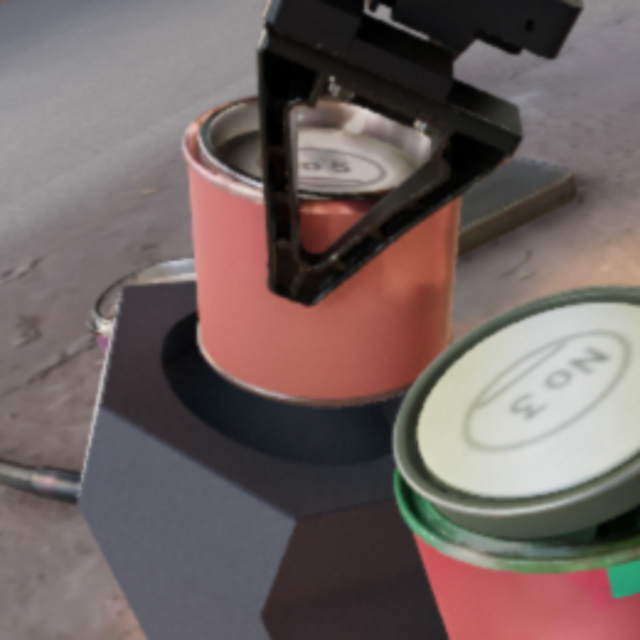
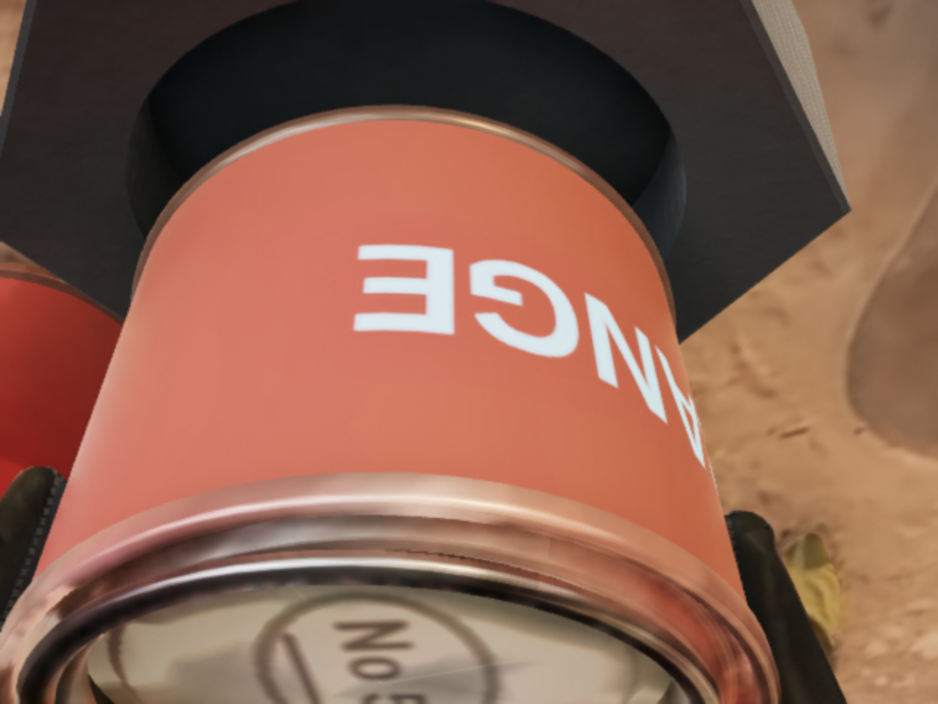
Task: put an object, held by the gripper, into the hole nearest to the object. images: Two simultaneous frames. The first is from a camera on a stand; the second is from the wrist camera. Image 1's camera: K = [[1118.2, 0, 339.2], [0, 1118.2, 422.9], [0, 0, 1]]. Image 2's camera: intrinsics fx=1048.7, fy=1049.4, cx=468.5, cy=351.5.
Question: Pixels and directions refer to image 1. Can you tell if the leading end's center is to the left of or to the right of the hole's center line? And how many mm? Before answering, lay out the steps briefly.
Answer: Leading end at [325, 333], hole at [291, 378]
Gap along the axis ≈ 19.7 mm
Pushed straight in, it lands at [307, 382]
Its miss has a component of 16.9 px to the right
Scale that way ≈ 3.06 px/mm
Offset = 16.9 / 3.06 = 5.5 mm
=> 5.5 mm right
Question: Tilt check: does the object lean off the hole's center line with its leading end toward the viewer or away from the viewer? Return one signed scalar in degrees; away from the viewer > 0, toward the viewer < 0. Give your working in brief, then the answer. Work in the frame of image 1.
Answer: If it were straight, the object would be seen about 59° from end-on
It's seen about 57° from end-on
Its back end leans 59 - 57 = 2° toward the viewer, so its leading end points away from the viewer
=> 2
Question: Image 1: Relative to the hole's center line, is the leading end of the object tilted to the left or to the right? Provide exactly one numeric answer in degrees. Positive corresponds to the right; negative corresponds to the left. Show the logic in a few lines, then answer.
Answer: Leading end at [325, 333]
50 mm back along its center line: [328, 188]
If it were straight, that would be at [373, 195]
The difference has a component of 45.1 px to the left
At about 3.44 px/mm, that's 45.1 / 3.44 = 13.1 mm
Its back end leans asin(13.1 / 50) = 15° that way, so its leading end points to the right
=> 15
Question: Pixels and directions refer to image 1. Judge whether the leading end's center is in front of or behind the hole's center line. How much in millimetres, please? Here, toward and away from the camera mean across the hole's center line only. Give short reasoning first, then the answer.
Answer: Image 1: leading end at [325, 333], hole at [291, 378]
Image 2: leading end at [406, 347], hole at [408, 221]
Let g be the gap along the axis, d the offset away from image 1's camera, and s the offset to the right in image 1
s ≈ 5.5 mm
In image 1 it looks 16.9 mm out along the axis: 0.83 g + 0.56 d - 0.01 s = 16.9
In image 2 it looks 0.4 mm across the axis (right is positive): 0.99 d - 0.11 s = 0.4
Solving: g = 19.7 mm, d = 1.0 mm
=> 1.0 mm behind
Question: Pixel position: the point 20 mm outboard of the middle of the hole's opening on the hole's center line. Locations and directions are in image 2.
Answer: [403, 327]
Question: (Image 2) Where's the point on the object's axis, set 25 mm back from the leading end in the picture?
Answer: [398, 472]
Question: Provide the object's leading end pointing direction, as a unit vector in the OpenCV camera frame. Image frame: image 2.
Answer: [0.00, -0.66, 0.75]
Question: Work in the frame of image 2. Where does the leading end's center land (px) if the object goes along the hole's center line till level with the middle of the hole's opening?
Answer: [410, 244]
